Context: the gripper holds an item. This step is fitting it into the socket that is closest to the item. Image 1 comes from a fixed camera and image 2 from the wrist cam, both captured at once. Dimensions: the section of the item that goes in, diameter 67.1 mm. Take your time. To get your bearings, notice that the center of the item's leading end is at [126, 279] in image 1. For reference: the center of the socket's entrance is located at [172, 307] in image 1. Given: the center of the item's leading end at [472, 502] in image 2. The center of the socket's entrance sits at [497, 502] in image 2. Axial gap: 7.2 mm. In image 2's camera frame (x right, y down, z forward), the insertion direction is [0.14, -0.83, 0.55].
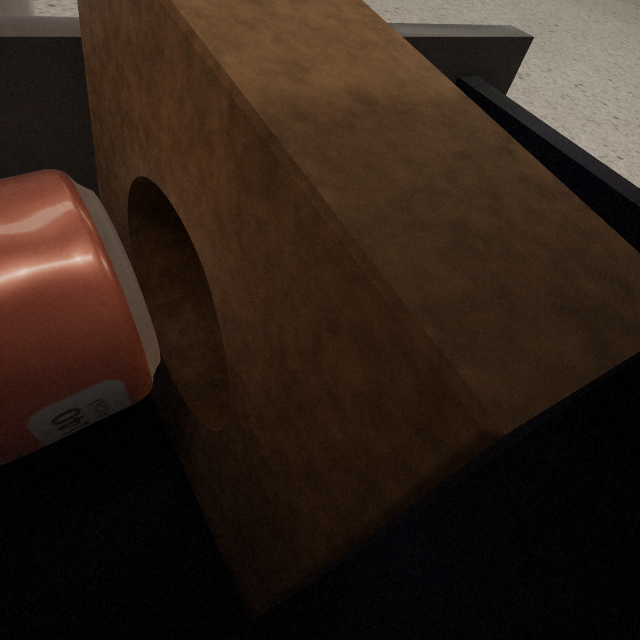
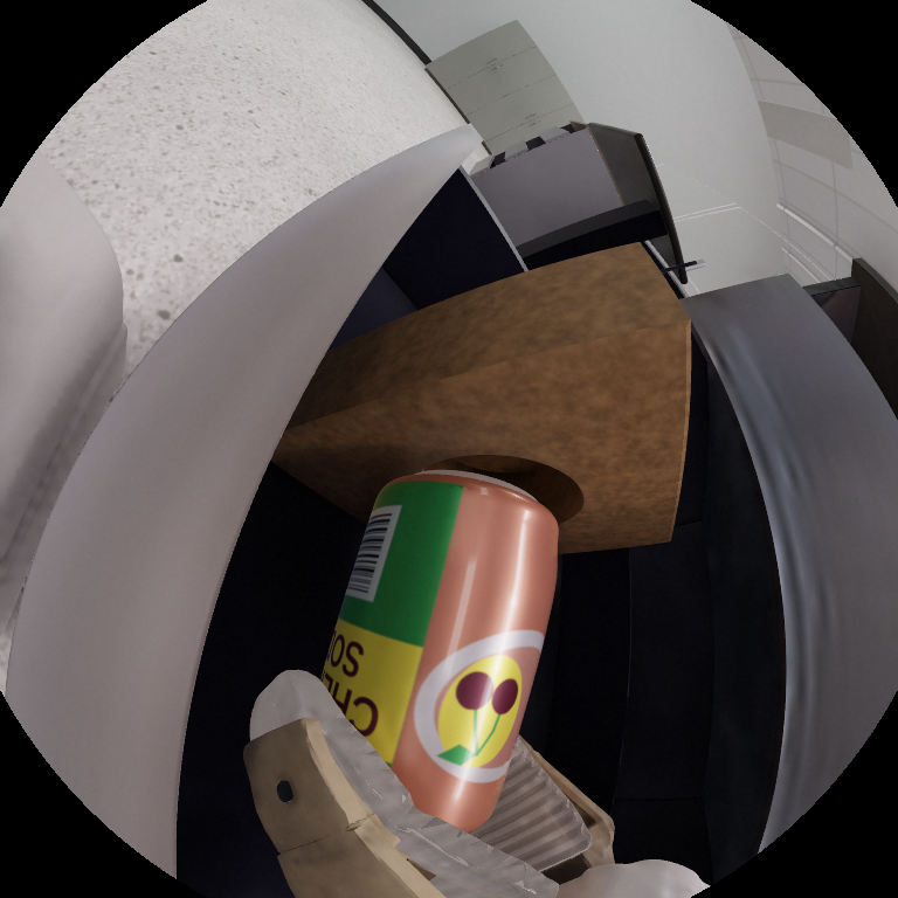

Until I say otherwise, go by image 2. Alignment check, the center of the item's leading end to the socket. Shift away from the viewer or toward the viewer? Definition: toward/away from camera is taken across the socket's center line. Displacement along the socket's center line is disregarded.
Away
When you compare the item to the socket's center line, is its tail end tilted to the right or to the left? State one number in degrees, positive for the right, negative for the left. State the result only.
-6
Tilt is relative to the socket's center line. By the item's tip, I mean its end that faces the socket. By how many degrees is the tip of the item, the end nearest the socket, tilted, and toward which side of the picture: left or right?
6° to the right
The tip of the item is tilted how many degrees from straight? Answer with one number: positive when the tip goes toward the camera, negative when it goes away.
+4°
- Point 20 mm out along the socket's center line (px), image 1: [94, 329]
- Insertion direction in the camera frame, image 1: [0.82, -0.28, 0.49]
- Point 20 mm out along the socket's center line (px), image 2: [493, 548]
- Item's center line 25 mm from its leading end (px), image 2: [457, 568]
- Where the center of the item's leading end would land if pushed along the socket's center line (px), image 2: [474, 485]
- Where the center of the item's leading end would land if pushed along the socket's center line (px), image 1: [151, 273]
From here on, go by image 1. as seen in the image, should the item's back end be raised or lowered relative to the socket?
it should be raised.
